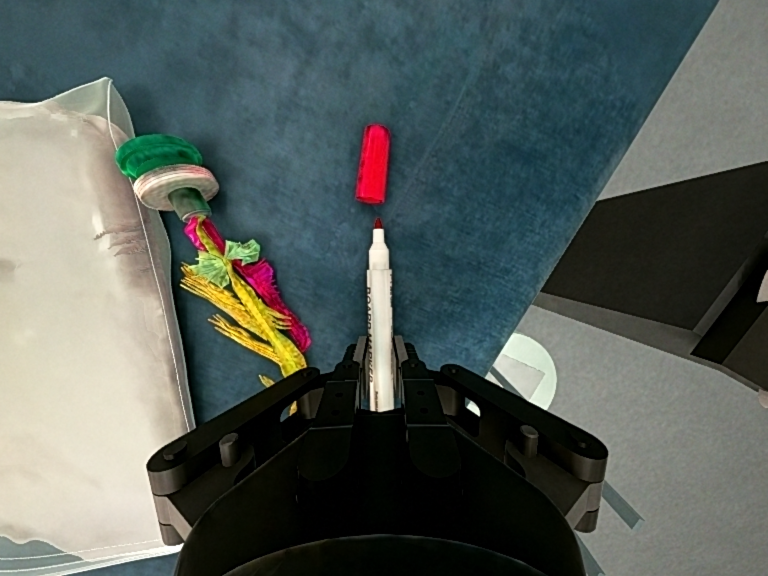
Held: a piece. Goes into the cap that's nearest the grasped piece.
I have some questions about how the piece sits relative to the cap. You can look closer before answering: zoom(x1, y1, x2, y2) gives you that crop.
zoom(340, 190, 450, 300)
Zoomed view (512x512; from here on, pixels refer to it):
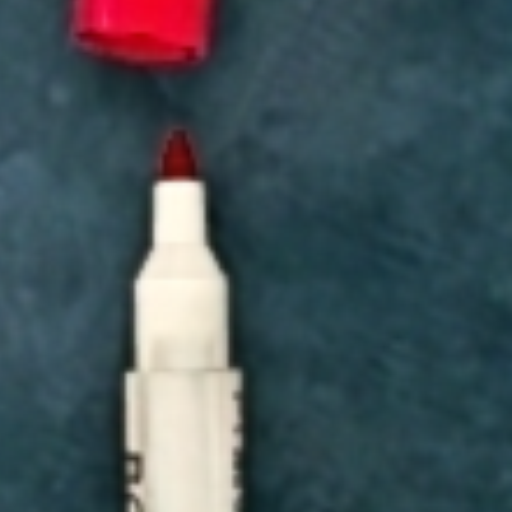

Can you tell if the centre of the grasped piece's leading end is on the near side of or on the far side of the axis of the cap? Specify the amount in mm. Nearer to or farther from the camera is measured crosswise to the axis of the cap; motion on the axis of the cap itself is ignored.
Can't tell exactly from this view: probably between 5.0 mm to the near side and 7.0 mm to the far side. I'd look again from closer, or from another side.

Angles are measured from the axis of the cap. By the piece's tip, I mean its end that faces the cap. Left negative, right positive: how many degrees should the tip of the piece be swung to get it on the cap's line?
8°

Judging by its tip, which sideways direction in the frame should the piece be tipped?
Right
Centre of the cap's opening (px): [139, 48]
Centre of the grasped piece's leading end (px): [177, 130]
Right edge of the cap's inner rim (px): [188, 55]
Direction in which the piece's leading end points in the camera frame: [-0.02, -1.00, -0.09]
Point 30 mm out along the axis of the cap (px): [113, 280]
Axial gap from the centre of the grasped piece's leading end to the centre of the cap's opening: 9.3 mm
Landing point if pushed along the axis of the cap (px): [186, 58]
